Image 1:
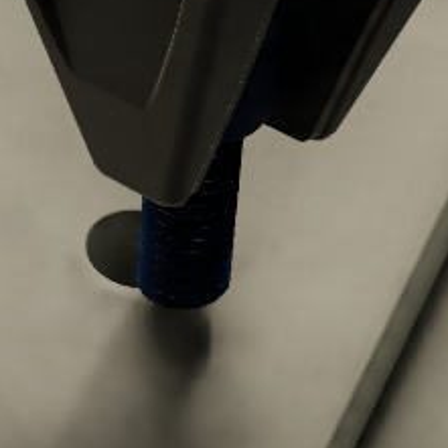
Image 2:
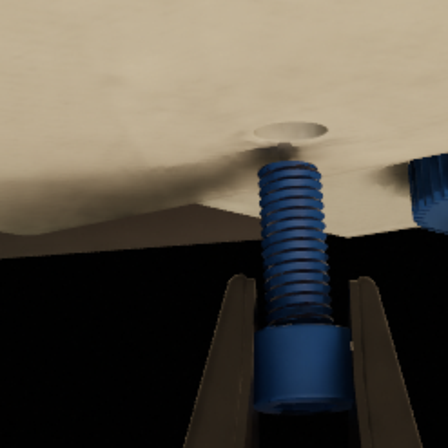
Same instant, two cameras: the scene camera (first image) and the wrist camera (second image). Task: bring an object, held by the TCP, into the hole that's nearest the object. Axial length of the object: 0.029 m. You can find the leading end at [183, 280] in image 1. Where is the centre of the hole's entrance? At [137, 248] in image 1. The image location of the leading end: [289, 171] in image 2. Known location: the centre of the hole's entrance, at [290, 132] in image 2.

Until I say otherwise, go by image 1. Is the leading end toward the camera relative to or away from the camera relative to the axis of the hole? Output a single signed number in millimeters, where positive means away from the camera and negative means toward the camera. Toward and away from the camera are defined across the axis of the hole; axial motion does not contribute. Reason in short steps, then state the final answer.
Image 1: leading end at [183, 280], hole at [137, 248]
Image 2: leading end at [289, 171], hole at [290, 132]
Let g be the gap along the axis, d the offset away from image 1's camera, and s the offset to the right in image 1
s ≈ 4.3 mm
In image 1 it looks -2.1 mm out along the axis: 0.67 g + 0.74 d - 0.01 s = -2.1
In image 2 it looks 5.0 mm out along the axis: 0.96 g - 0.2 d + 0.18 s = 5.0
Solving: g = 3.2 mm, d = -5.7 mm
So: -5.7

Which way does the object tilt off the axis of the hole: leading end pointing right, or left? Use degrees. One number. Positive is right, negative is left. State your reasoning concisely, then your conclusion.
Leading end at [183, 280]
10 mm back along its center line: [190, 192]
If it were straight, that would be at [197, 202]
The difference has a component of 8.1 px left
At about 11.86 px/mm, that's 8.1 / 11.86 = 0.7 mm
Its tail end leans asin(0.7 / 10) = 4° that way, so its leading end points right
So: 4

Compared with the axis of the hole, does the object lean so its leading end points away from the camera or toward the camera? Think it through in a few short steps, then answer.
Leading end at [183, 280]
10 mm back along its center line: [190, 192]
If it were straight, that would be at [197, 202]
The difference has a component of 8.5 px away from the camera
At about 8.64 px/mm, that's 8.5 / 8.64 = 1.0 mm
Its tail end leans asin(1.0 / 10) = 6° that way, so its leading end points toward the camera
So: Toward
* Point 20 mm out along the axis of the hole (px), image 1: [164, 89]
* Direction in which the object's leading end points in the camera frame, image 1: [-0.08, 0.73, 0.68]
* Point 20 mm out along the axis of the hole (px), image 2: [299, 300]
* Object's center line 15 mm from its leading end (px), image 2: [297, 289]
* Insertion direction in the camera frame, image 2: [-0.02, -0.93, 0.37]
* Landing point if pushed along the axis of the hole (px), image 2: [287, 148]
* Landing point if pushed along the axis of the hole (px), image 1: [178, 304]

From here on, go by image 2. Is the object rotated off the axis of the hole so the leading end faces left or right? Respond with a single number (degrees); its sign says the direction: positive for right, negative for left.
-1
